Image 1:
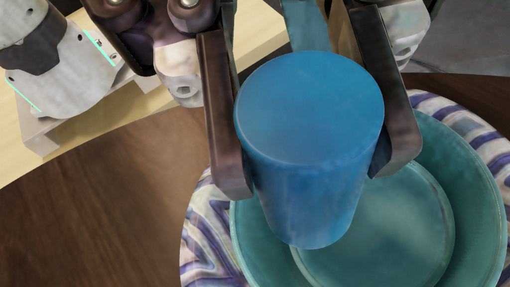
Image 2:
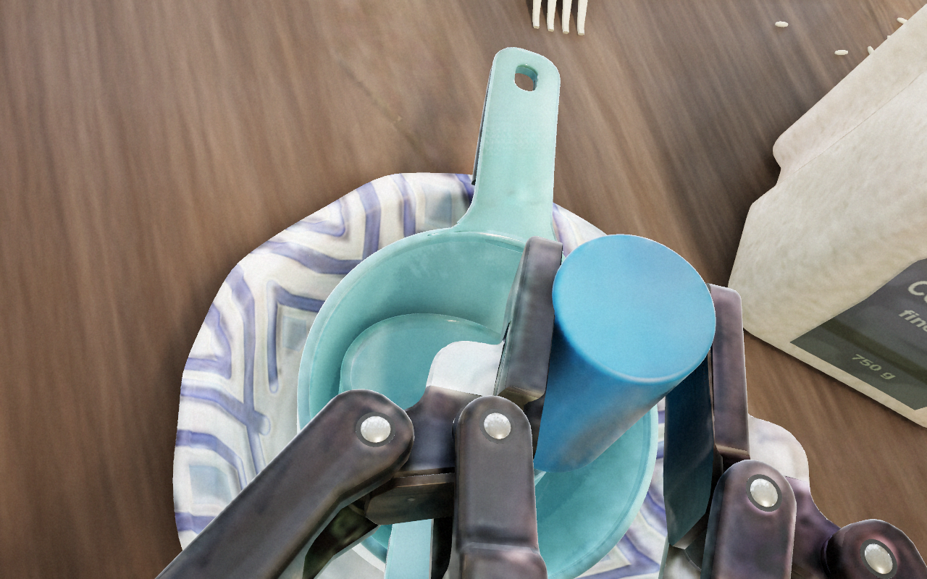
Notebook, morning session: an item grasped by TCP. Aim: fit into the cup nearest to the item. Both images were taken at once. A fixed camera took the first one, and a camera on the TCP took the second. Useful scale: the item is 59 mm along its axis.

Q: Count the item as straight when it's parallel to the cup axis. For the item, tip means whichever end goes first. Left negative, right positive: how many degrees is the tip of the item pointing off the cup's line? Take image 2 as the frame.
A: 5°

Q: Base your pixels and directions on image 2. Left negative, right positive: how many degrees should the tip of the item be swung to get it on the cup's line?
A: -5°

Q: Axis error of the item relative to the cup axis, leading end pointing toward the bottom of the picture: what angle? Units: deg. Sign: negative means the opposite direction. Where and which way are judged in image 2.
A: 5

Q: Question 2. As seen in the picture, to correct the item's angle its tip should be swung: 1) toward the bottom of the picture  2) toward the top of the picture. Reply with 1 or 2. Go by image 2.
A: 2

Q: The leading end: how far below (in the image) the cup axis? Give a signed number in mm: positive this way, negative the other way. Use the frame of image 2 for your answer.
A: 3.3

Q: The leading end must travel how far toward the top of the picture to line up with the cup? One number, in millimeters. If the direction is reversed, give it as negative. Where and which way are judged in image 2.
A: 3.3
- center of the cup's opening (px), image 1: (351, 200)
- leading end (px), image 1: (308, 206)
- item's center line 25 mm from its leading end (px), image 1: (307, 176)
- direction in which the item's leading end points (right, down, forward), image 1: [0.14, 0.51, 0.85]
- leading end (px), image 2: (551, 411)
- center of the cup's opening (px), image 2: (490, 396)
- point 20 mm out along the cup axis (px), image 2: (516, 372)
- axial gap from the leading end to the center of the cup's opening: 2.3 mm
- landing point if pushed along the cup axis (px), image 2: (547, 414)
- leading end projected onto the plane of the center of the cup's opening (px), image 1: (308, 209)

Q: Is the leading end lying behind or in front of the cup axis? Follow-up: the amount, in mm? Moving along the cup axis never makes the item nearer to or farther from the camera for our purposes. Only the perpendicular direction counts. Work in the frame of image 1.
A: 0.7 mm in front
